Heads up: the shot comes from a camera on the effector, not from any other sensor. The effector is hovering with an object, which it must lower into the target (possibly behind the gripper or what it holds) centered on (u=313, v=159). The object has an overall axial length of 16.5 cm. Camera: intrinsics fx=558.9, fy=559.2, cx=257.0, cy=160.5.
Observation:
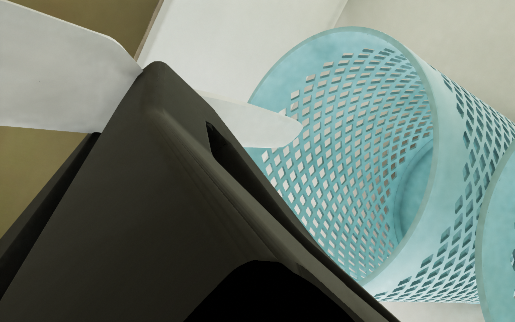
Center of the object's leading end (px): [293, 135]
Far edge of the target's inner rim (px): [237, 132]
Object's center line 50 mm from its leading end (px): [230, 122]
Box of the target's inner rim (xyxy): [228, 31, 432, 295]
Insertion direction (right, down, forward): [0.74, 0.21, 0.64]
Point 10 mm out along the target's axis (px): [292, 152]
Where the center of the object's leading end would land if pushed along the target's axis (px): [321, 145]

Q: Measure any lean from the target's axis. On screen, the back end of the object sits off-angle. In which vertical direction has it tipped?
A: Down

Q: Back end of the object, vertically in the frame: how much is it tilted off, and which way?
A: 2.8°, down

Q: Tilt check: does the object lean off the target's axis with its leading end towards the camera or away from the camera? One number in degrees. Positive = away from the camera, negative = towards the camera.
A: 30.4

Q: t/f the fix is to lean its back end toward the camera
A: false

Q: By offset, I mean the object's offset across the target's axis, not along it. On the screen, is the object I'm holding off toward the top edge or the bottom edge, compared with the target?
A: top

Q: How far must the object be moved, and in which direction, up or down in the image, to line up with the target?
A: 5.3 mm down

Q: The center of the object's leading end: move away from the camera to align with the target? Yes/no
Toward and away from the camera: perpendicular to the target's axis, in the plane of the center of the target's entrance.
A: Yes

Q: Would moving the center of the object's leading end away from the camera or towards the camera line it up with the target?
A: Away
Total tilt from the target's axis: 30.5°
